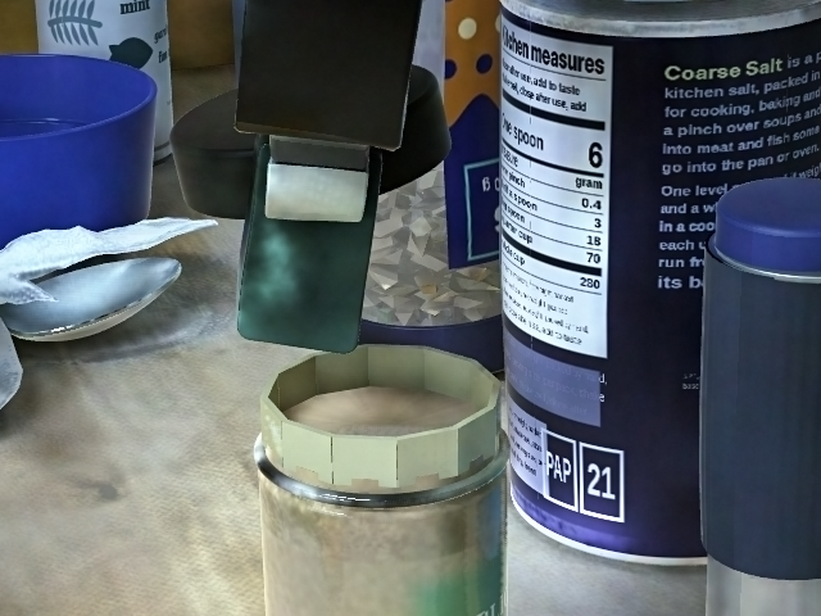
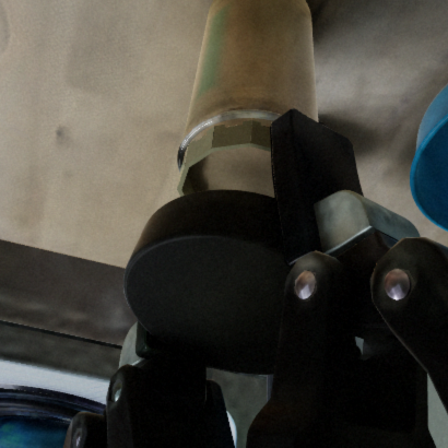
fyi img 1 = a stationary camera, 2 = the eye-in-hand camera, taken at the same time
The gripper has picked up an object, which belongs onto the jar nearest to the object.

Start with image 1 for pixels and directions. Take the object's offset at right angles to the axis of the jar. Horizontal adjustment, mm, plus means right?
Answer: 10.5 mm

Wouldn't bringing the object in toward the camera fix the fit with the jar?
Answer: Yes

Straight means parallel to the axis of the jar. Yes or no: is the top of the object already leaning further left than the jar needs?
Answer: yes

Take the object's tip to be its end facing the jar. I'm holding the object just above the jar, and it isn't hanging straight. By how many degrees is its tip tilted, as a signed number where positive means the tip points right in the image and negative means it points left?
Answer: 10°

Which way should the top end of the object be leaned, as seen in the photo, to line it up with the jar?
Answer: Right
